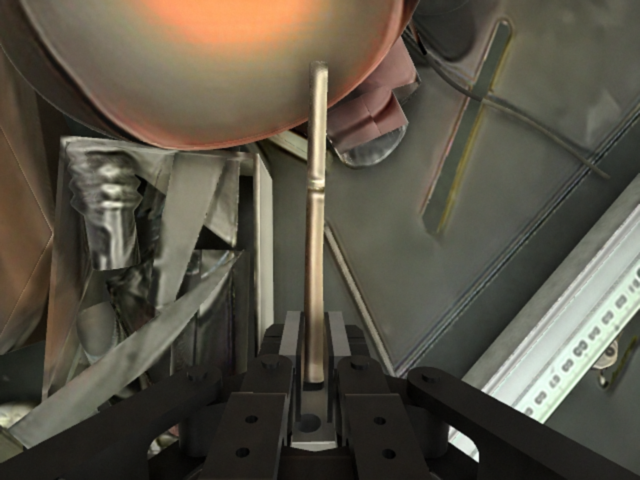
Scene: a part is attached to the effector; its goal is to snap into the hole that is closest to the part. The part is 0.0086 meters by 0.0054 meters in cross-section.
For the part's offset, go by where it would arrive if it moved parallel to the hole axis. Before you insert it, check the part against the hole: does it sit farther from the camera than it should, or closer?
Farther

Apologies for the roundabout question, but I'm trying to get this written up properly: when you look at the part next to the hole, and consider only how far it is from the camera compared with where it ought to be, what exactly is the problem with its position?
It's too far from the camera

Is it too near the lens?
No

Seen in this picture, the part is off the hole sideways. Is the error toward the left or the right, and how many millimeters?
Toward the right, 2 mm

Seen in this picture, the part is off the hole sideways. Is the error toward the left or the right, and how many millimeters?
Toward the right, 2 mm

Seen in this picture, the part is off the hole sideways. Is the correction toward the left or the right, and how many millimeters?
Toward the left, 2 mm

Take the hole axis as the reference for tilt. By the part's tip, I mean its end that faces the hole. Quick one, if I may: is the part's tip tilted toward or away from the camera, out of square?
Toward

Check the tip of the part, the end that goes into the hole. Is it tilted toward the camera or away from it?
Toward the camera

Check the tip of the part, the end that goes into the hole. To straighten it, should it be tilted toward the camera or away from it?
Away from it
